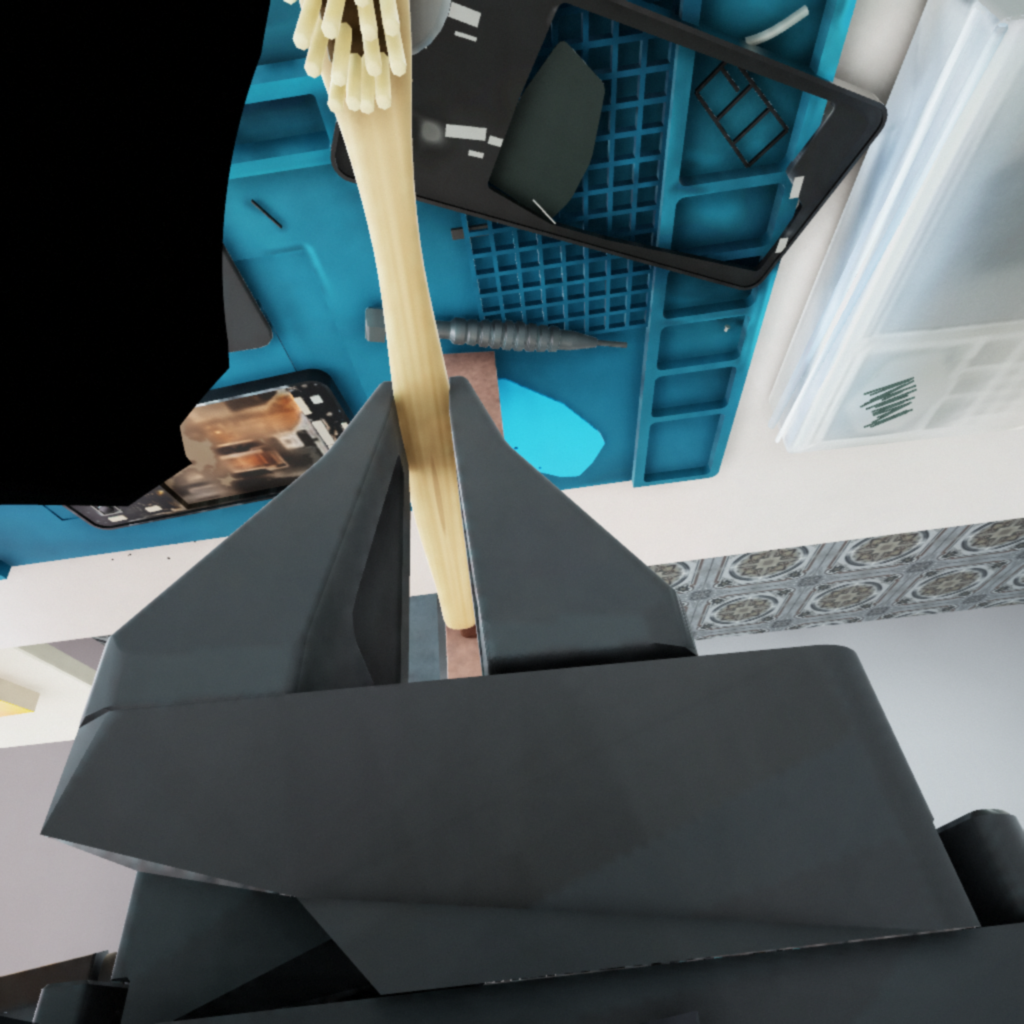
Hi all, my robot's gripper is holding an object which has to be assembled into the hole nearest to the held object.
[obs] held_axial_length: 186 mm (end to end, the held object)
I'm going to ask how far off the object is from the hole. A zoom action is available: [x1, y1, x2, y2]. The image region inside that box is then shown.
[420, 560, 540, 680]
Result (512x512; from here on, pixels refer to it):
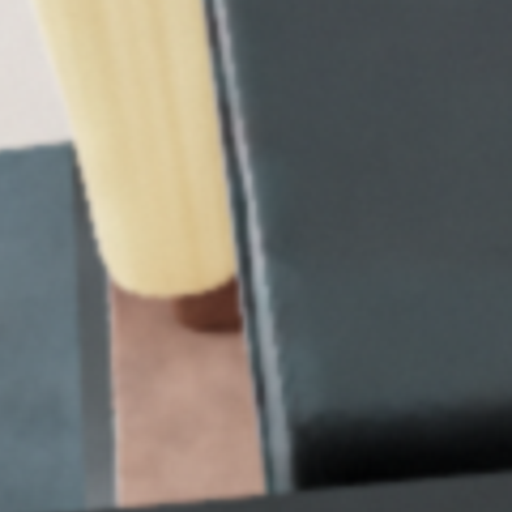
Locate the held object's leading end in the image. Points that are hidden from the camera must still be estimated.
[178, 281]
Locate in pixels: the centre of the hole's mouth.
[256, 283]
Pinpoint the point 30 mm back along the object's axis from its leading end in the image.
[146, 95]
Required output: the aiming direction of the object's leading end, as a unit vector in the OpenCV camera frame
[0.00, 0.55, 0.83]
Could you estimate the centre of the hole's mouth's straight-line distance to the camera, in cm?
21.5 cm
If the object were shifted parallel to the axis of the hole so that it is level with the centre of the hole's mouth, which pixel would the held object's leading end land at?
[182, 316]
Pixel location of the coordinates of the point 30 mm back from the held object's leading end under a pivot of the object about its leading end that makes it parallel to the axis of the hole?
[153, 98]
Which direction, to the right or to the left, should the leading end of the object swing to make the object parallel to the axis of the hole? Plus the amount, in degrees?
Left, 1 degree
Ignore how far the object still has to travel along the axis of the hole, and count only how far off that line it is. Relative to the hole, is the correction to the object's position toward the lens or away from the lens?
Away from the lens
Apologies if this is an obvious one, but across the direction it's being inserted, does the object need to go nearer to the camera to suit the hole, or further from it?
further
